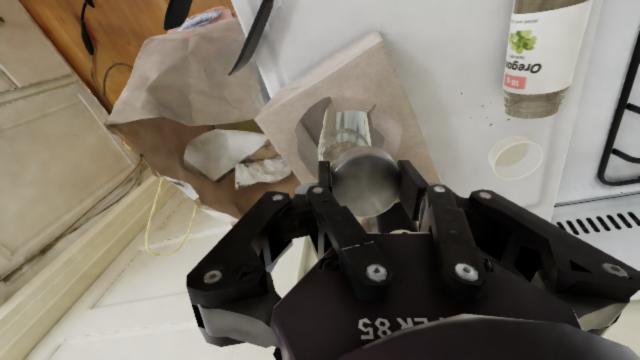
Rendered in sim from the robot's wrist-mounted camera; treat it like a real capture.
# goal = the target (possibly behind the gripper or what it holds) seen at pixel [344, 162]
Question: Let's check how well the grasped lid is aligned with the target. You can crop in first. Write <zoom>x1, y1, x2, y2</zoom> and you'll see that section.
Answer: <zoom>300, 100, 440, 240</zoom>
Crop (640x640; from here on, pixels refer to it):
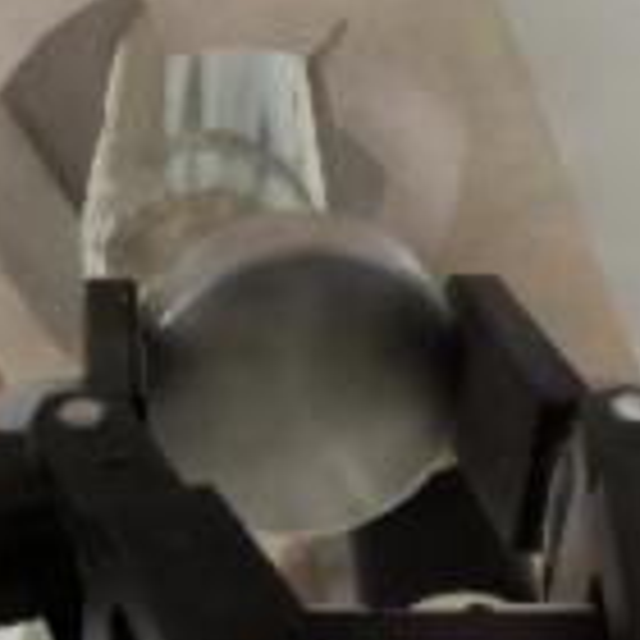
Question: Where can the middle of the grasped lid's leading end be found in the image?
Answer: [286, 358]
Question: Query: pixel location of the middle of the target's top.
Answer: [202, 284]
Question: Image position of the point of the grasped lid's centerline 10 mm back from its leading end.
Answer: [298, 391]
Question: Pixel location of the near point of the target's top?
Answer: [197, 176]
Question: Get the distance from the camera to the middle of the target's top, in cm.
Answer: 20.2 cm
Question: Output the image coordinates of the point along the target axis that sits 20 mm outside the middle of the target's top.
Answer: [200, 351]
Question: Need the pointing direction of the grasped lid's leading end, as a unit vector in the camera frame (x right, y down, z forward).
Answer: [-0.02, -0.44, 0.90]
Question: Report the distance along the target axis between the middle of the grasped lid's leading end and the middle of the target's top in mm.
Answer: 30.5 mm
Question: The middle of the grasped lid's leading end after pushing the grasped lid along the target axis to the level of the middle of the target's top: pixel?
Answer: [278, 252]
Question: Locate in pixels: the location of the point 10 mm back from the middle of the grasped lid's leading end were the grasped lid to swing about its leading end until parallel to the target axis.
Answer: [289, 400]
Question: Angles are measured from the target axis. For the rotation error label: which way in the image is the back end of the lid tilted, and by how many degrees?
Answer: Right, 6.7°
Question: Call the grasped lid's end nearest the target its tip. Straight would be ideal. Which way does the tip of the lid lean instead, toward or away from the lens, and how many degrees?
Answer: Away from the lens, 8.1°
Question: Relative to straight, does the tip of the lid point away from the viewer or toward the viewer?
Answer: away
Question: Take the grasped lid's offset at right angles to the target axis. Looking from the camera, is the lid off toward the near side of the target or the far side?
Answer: Near side
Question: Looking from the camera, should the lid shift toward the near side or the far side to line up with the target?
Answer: Far side
